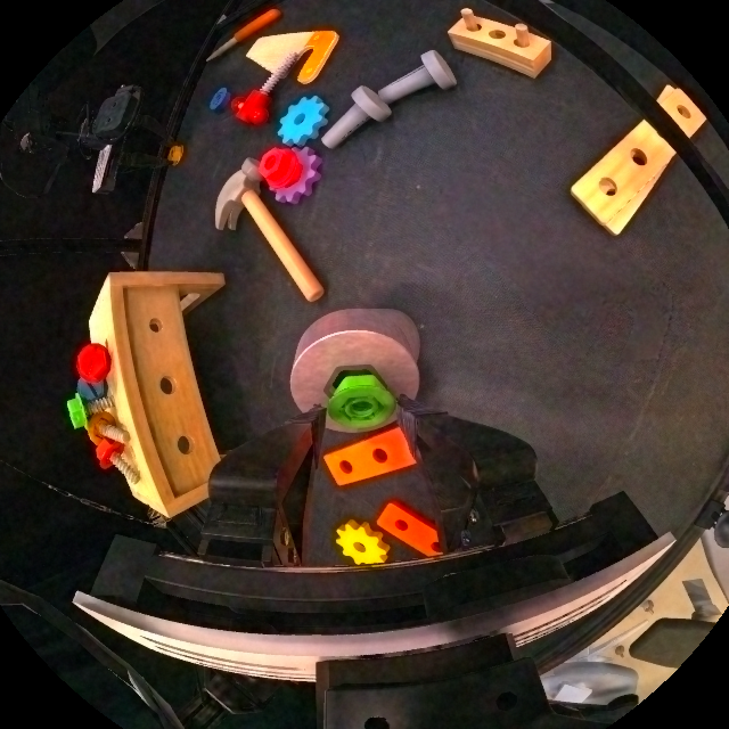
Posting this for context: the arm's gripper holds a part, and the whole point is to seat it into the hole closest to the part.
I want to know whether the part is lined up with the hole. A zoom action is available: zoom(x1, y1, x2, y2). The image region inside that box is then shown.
zoom(310, 320, 440, 450)
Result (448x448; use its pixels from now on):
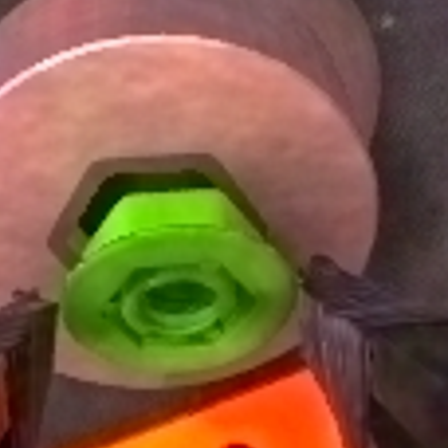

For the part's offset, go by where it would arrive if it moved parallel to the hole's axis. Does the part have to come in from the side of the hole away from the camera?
No

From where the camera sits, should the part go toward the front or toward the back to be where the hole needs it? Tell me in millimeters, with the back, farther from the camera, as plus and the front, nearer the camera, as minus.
+2.0 mm

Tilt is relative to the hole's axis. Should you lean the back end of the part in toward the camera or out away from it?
toward

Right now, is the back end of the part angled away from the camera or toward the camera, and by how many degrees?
Away from the camera, 10.6 degrees

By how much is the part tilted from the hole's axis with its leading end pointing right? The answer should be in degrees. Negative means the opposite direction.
-0.7
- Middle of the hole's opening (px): [157, 237]
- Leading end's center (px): [173, 244]
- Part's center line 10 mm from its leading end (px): [178, 296]
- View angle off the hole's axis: 39.1°
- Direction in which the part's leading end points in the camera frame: [-0.08, -0.70, 0.70]
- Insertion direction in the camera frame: [-0.06, -0.56, 0.82]
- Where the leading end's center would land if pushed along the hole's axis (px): [171, 226]
